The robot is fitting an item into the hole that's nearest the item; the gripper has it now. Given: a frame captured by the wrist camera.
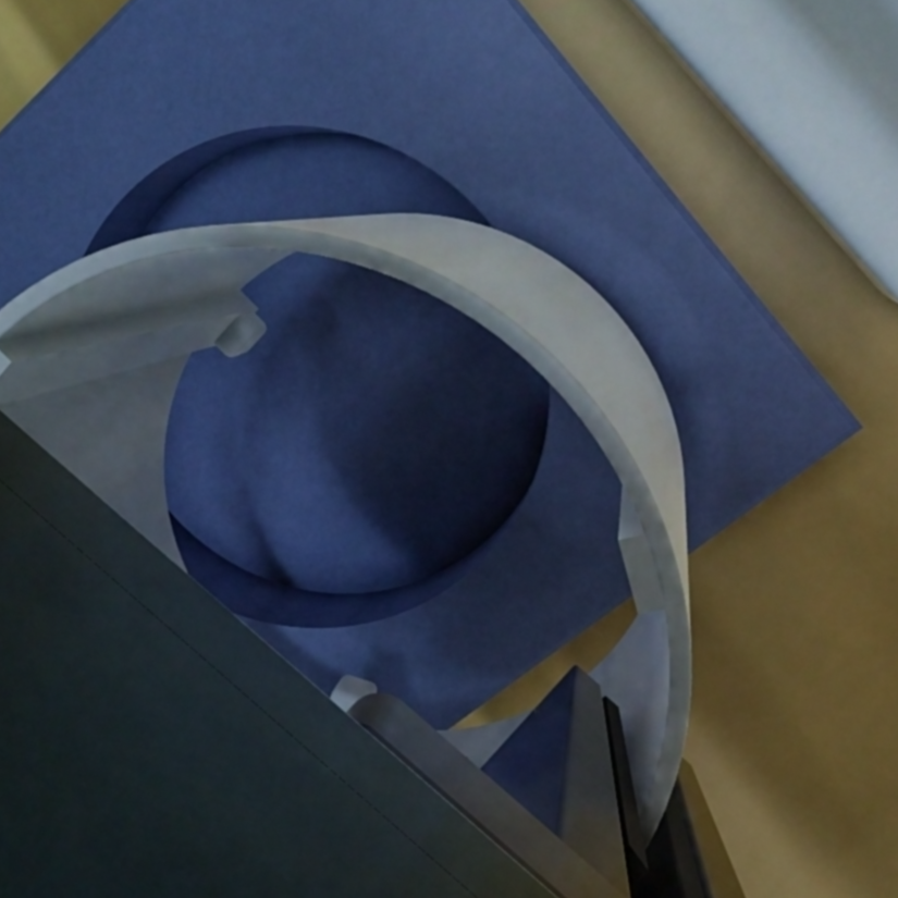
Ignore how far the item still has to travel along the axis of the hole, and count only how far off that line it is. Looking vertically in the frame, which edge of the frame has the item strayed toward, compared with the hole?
The bottom edge

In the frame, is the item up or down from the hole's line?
It's down from the line in the frame.

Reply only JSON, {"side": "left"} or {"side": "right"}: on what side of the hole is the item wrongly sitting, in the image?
{"side": "right"}

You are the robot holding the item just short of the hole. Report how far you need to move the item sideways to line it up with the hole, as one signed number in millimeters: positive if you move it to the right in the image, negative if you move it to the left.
-22.4 mm
